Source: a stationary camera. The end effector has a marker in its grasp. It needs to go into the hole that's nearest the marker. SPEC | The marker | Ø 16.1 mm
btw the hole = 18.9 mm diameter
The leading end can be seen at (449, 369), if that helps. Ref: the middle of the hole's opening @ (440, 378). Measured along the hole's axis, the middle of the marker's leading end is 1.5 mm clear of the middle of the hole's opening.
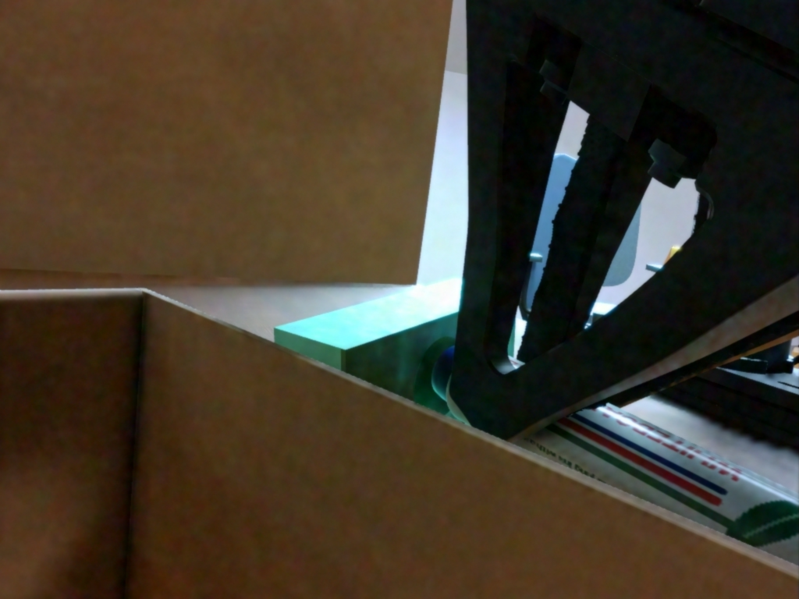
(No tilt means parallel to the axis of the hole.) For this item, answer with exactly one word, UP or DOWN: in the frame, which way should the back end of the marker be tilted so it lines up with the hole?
UP
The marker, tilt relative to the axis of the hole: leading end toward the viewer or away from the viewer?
away
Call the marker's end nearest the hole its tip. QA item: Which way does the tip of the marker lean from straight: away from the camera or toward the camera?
The tip leans 9° away from the camera.
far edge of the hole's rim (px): (463, 385)
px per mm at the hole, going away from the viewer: 2.6
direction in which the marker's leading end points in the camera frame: [-0.60, -0.27, 0.75]
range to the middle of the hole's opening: 13.9 cm
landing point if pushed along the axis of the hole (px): (444, 367)
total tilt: 13°
